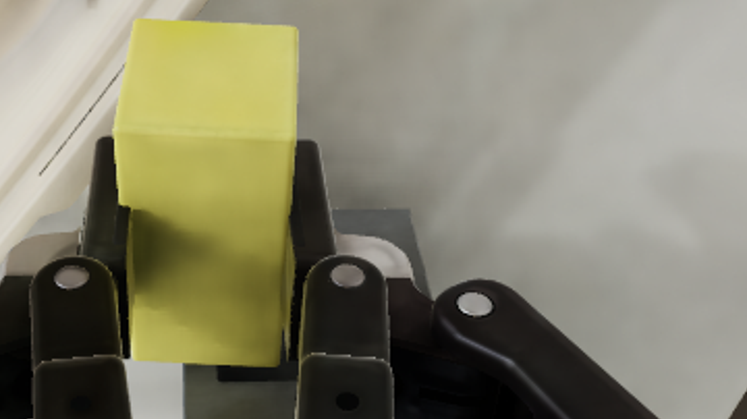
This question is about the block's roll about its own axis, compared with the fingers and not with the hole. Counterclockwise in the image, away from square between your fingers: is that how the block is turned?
No
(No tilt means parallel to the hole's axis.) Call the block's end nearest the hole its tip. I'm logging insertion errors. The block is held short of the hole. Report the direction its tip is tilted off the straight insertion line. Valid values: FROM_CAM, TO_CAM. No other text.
FROM_CAM
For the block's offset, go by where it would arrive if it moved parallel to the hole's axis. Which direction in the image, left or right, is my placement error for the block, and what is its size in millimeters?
Left, 15.5 mm
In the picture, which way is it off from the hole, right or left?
left
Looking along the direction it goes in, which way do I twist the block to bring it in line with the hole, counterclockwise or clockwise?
Twist it 5° counterclockwise.
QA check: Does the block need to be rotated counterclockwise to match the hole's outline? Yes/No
Yes
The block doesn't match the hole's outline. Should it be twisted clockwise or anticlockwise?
anticlockwise
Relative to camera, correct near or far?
Near
